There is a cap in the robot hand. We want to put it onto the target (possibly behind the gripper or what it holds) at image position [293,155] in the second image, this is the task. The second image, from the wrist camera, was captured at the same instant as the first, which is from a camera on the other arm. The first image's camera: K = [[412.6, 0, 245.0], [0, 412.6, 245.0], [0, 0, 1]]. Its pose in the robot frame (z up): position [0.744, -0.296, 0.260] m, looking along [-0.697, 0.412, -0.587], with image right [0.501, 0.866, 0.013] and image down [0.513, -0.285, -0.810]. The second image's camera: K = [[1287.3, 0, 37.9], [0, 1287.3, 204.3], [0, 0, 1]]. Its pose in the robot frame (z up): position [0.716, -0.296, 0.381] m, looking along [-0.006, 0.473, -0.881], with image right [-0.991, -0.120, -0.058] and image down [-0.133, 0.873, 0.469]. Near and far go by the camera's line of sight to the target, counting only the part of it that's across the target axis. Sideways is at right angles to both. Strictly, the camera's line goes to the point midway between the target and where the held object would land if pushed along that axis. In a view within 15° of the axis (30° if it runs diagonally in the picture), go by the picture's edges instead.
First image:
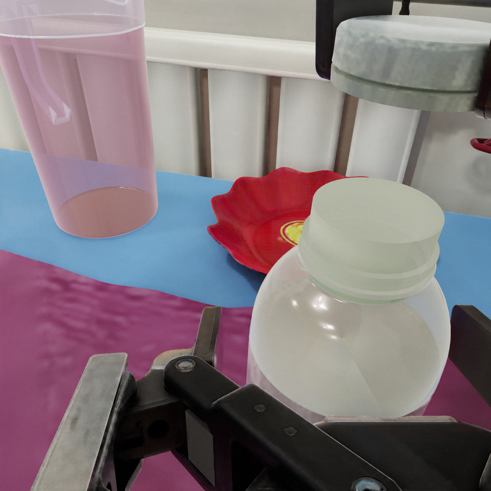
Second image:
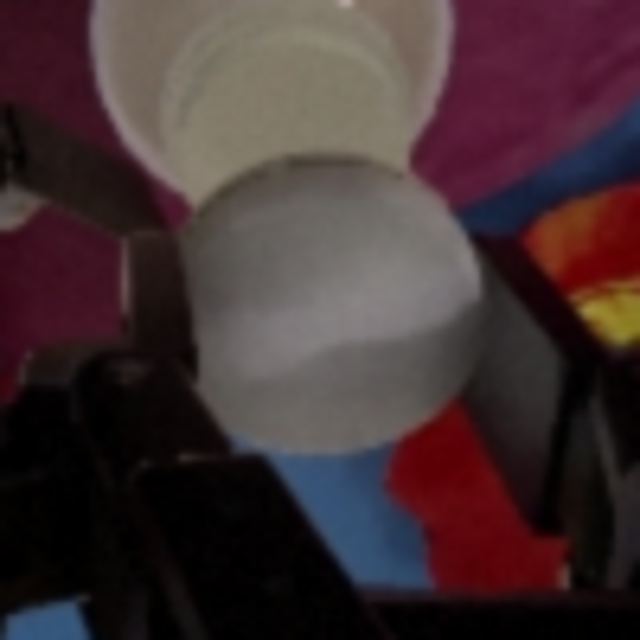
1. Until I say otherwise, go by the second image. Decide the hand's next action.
Shift the cap 2 mm to the right and 3 mm toward the viewer. Then guide it straight on.
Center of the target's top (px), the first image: (376, 206)
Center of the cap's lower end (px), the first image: (415, 84)
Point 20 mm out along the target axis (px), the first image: (392, 135)
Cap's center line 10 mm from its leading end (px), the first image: (427, 36)
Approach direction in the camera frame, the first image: [-0.01, 0.81, 0.59]
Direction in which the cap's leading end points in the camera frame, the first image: [-0.02, 0.81, 0.59]
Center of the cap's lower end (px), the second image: (314, 285)
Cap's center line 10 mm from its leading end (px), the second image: (324, 327)
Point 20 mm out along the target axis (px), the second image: (310, 218)
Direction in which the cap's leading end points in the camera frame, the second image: [0.06, -0.47, 0.88]
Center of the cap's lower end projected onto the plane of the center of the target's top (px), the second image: (287, 175)
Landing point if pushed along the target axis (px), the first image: (386, 203)
